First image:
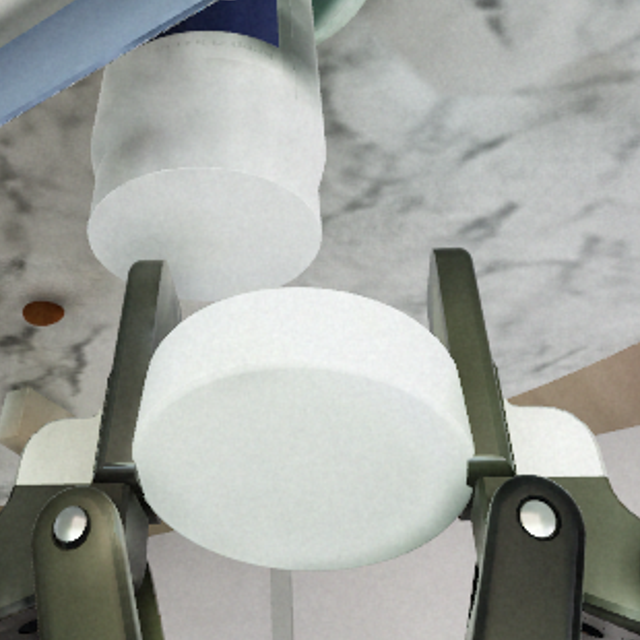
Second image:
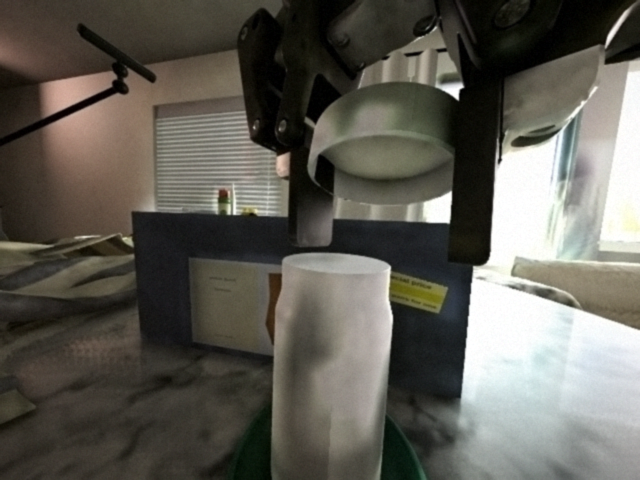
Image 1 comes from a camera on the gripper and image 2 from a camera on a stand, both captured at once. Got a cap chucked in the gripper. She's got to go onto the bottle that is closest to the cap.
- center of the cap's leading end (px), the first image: (301, 400)
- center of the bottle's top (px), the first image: (205, 241)
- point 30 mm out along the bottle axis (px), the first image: (198, 400)
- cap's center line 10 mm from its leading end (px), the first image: (301, 459)
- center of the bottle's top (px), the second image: (335, 260)
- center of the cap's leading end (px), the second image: (377, 181)
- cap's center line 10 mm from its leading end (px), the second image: (381, 154)
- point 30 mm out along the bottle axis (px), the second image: (339, 187)
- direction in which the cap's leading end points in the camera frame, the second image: [-0.17, 0.98, -0.13]
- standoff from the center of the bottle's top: 30.5 mm
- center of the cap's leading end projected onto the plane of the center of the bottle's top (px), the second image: (371, 267)
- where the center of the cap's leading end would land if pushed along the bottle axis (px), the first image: (293, 237)

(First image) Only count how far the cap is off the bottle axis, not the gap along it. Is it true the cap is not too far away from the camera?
Yes

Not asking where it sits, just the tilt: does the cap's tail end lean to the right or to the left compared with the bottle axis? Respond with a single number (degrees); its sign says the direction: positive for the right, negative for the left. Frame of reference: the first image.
-4

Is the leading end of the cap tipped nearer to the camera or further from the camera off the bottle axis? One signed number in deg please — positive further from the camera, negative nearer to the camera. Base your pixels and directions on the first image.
14

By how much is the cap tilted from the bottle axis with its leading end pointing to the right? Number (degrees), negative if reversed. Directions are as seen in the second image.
-5

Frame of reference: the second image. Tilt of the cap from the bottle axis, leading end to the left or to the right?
left
